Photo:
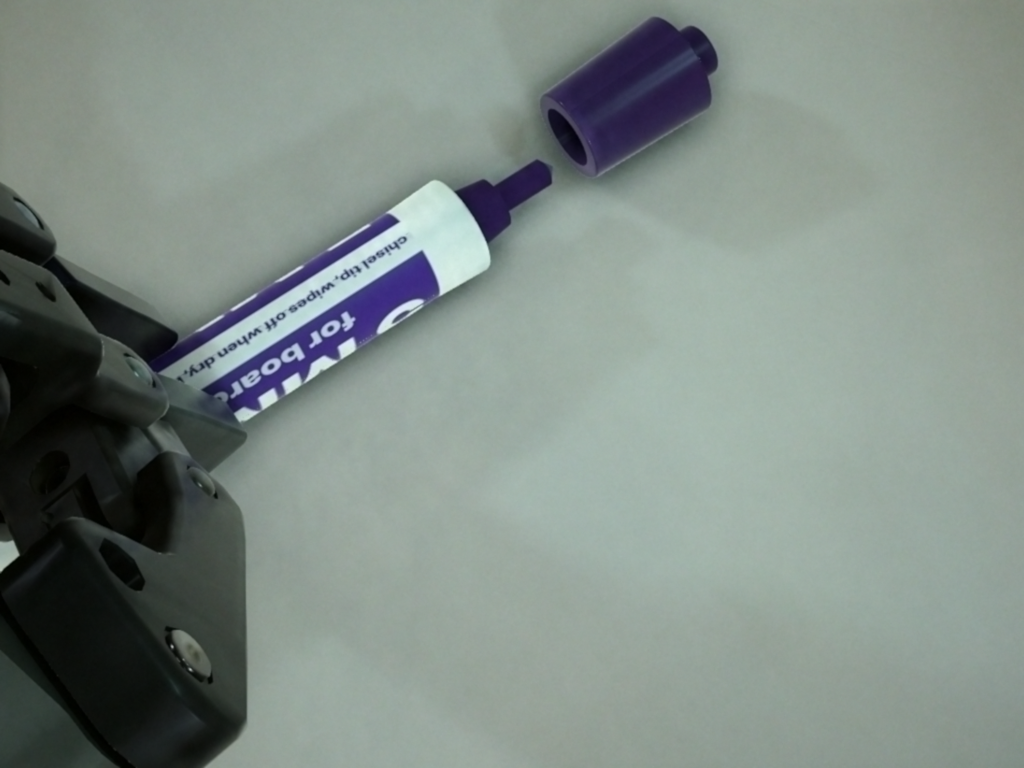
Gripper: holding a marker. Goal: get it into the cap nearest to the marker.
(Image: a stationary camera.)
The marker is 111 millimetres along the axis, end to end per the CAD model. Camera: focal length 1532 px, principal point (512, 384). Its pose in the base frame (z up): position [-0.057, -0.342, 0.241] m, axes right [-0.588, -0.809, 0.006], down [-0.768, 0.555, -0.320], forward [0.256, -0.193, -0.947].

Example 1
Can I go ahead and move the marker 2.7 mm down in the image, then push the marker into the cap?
Not yet. That move goes the wrong way. Swing the marker's back end 4.0° away from the camera, pivoting on its leading end. Shift the marker 2.7 mm up in the image. Then slide it straight in.

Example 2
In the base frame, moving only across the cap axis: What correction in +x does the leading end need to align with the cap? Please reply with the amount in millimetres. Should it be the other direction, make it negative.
2.5

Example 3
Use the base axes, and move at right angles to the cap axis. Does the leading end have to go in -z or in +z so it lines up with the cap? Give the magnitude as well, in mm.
+z, 1.1 mm

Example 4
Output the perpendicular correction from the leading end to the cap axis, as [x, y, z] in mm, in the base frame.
[2.5, 0.0, 1.1]

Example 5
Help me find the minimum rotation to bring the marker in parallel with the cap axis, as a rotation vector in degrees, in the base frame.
[-4, 0, 0]

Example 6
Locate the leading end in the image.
(552, 166)

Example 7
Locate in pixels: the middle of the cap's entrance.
(567, 137)

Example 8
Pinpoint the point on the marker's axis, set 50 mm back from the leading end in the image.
(304, 323)

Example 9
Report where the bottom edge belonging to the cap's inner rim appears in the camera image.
(585, 165)

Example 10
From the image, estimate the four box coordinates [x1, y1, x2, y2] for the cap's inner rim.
[547, 108, 587, 165]

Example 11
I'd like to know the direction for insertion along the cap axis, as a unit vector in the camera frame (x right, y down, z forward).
[0.81, -0.56, 0.18]

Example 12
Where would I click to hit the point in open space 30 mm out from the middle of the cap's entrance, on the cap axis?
(421, 233)

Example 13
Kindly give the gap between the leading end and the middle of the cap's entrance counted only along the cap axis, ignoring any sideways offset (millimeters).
4.9 mm

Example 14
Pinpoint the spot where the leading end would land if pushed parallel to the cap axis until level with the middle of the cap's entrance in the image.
(575, 150)

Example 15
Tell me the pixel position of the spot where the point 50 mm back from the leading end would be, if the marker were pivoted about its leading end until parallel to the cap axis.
(305, 329)

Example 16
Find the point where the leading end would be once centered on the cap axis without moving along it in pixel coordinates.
(544, 152)

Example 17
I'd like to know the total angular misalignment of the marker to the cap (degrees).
4.2°
